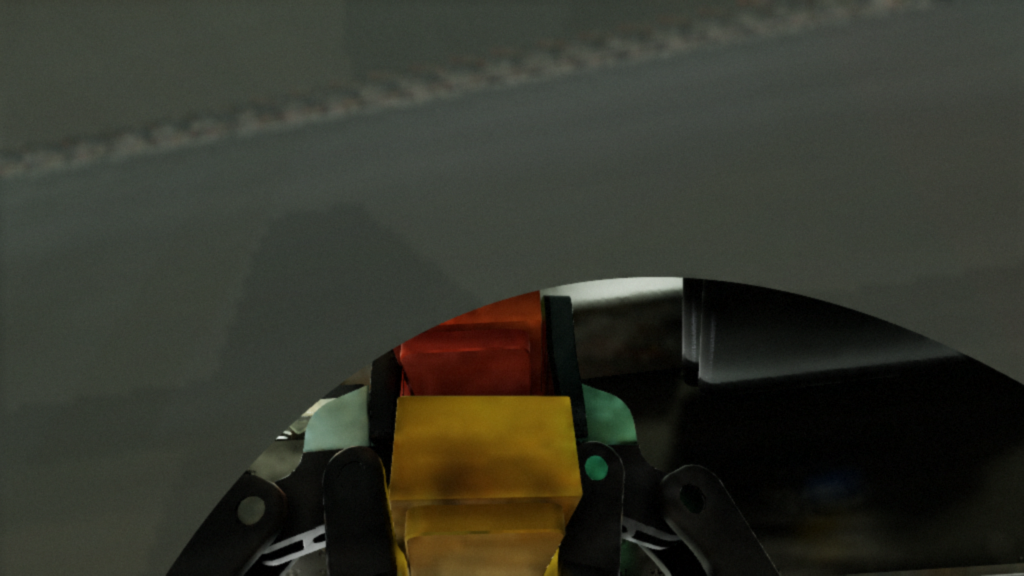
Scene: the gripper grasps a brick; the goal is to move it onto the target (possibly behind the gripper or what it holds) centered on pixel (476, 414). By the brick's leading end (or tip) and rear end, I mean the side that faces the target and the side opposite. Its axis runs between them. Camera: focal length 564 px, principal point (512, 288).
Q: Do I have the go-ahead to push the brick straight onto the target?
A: Not yet. Roll the brick 8.3° counterclockwise, as seen from its rear end. Then guide it straight on.
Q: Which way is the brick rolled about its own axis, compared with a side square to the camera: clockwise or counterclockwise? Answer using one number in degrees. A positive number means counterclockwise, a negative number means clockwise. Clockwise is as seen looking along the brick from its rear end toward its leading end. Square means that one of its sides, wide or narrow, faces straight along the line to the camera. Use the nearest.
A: -3.5
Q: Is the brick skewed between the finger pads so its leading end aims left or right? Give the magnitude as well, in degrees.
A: left, 0.7°
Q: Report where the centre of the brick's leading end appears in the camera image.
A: (476, 464)
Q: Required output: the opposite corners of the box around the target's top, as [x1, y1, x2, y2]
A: [395, 346, 534, 463]
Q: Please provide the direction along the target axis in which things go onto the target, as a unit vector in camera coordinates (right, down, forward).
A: [-0.03, -0.78, 0.62]
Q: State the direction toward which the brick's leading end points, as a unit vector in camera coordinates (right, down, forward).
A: [-0.06, -0.76, 0.64]
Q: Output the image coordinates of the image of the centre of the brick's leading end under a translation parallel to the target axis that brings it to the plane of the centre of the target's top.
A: (476, 415)
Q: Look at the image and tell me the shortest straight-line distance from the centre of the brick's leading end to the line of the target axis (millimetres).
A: 0.3 mm
